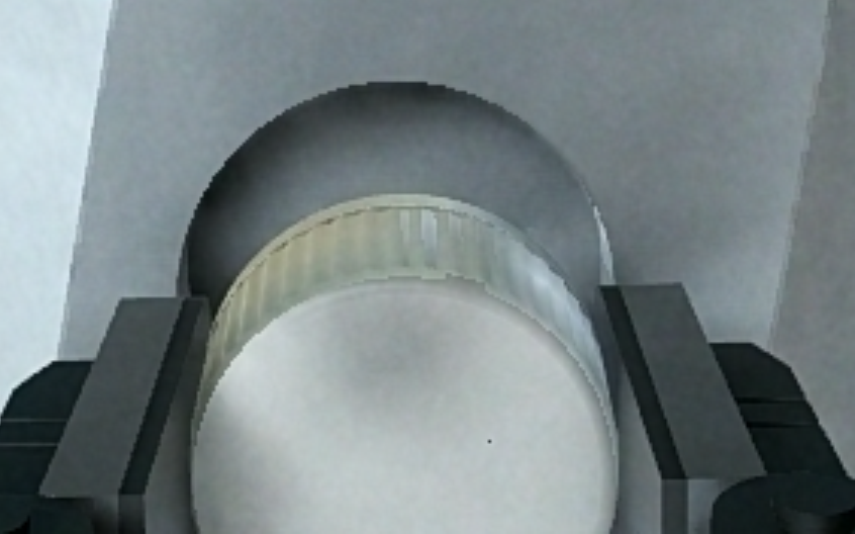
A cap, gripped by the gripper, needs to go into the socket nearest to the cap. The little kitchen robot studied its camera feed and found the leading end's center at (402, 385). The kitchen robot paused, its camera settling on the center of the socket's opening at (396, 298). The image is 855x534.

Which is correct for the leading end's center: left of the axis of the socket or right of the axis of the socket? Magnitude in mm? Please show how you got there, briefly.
Leading end at (402, 385), socket at (396, 298)
Gap along the axis ≈ 12.3 mm
Pushed straight in, it lands at (401, 334)
Its miss has a component of 3.9 px right
Scale that way ≈ 11.38 px/mm
Offset = 3.9 / 11.38 = 0.3 mm
Answer: Right, 0.3 mm
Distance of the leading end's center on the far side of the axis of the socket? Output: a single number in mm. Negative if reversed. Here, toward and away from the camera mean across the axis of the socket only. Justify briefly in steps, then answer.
Leading end at (402, 385), socket at (396, 298)
Gap along the axis ≈ 12.3 mm
Pushed straight in, it lands at (401, 334)
Its miss has a component of 36.6 px farther from the camera
Scale that way ≈ 11.17 px/mm
Offset = 36.6 / 11.17 = 3.3 mm
Answer: 3.3
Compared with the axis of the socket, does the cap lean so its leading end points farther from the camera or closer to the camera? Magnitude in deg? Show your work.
Leading end at (402, 385)
10 mm back along its center line: (403, 442)
If it were straight, that would be at (404, 433)
The difference has a component of 8.6 px farther from the camera
At about 12.82 px/mm, that's 8.6 / 12.82 = 0.7 mm
Its tail end leans asin(0.7 / 10) = 4° that way, so its leading end points closer to the camera
Answer: Closer, 4°
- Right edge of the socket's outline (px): (614, 289)
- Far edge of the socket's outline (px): (402, 512)
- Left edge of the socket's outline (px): (176, 306)
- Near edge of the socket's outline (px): (389, 81)
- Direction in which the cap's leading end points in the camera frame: [-0.02, -0.13, 0.99]
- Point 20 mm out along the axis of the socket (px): (398, 380)
